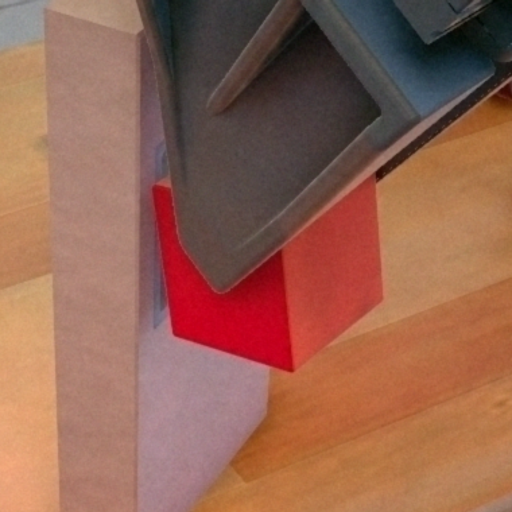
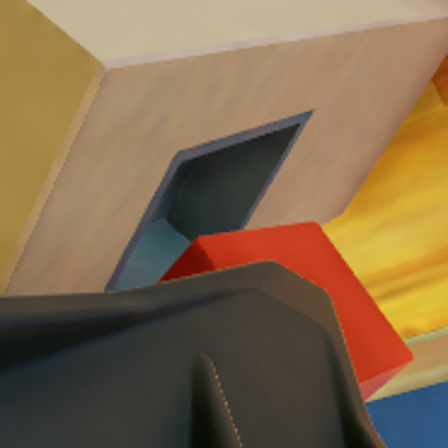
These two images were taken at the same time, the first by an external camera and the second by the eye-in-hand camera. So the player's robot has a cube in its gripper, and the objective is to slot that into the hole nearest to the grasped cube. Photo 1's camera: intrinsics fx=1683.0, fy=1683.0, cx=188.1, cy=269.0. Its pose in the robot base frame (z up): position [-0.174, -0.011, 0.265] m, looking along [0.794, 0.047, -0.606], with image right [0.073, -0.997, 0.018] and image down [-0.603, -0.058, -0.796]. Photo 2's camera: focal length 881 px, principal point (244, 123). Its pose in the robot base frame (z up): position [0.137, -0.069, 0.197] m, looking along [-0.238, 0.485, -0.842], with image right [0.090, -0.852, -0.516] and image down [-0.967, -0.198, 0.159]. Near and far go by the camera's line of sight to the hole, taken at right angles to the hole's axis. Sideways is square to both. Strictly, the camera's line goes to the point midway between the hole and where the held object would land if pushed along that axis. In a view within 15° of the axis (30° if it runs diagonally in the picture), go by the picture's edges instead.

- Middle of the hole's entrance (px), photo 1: (204, 191)
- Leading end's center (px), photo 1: (210, 229)
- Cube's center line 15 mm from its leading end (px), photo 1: (275, 247)
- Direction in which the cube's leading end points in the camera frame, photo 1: [-0.77, -0.23, 0.60]
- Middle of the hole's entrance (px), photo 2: (201, 222)
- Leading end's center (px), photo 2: (209, 281)
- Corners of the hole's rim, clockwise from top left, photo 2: (180, 162), (301, 122), (216, 265), (88, 334)
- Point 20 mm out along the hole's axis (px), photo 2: (296, 304)
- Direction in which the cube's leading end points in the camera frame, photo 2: [-0.54, -0.73, 0.42]
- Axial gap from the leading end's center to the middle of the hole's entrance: 5.8 mm
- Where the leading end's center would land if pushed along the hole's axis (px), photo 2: (184, 258)
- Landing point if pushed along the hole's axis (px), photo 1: (182, 220)

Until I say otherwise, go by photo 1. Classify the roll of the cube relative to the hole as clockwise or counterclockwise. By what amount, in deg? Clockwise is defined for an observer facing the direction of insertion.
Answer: Clockwise, 2°

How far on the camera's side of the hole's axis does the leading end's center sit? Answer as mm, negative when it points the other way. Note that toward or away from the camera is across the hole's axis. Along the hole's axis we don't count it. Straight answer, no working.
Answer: +5.9

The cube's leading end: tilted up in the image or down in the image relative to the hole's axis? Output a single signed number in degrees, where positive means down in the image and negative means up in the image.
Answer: +3

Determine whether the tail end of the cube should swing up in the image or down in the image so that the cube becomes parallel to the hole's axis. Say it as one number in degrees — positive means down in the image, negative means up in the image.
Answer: +3

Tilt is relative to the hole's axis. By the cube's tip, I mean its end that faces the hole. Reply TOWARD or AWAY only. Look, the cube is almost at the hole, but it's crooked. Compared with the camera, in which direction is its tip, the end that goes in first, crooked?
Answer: AWAY

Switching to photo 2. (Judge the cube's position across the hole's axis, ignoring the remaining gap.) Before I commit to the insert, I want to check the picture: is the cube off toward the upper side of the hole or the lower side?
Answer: It's off toward the lower side in the picture.

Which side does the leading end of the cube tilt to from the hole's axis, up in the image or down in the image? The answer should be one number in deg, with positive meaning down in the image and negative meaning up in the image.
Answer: -14
